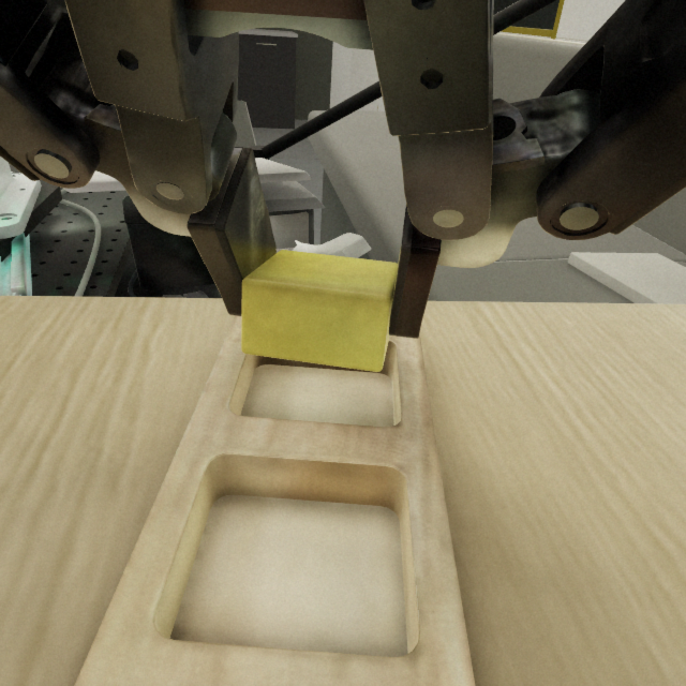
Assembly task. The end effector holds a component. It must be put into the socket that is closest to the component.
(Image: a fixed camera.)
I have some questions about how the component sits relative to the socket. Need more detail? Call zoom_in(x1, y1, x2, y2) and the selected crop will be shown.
zoom_in(200, 190, 510, 500)
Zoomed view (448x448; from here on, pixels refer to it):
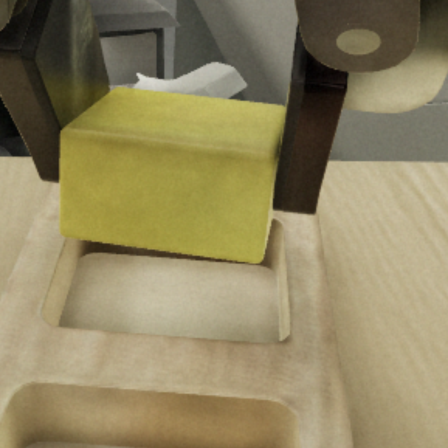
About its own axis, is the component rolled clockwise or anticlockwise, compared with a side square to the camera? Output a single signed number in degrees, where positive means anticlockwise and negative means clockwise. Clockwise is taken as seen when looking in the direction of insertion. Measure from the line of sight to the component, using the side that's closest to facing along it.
-9.5
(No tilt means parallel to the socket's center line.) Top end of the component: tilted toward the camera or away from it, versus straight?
Away
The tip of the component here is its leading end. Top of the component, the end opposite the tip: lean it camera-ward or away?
Camera-ward
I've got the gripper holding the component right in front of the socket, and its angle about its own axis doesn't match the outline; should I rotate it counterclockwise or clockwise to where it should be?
Rotate it 6.9° counterclockwise.
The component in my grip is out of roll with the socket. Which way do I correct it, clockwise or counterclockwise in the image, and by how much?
Counterclockwise, by 6.9°.
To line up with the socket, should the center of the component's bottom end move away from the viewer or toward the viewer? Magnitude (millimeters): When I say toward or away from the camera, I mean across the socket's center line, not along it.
0.5 mm away
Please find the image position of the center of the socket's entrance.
(172, 264)
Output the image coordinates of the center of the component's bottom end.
(177, 216)
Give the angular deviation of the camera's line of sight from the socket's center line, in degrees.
55.7
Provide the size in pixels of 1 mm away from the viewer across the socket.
3.2
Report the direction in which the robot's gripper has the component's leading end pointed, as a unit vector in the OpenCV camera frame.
[-0.08, 0.92, 0.38]
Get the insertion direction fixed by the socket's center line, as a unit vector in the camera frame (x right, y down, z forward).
[-0.06, 0.85, 0.52]
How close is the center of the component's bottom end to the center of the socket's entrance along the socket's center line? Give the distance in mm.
10.0 mm
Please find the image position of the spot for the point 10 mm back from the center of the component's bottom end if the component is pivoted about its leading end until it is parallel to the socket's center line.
(180, 162)
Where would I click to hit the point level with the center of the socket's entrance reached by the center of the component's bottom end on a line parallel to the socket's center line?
(175, 265)
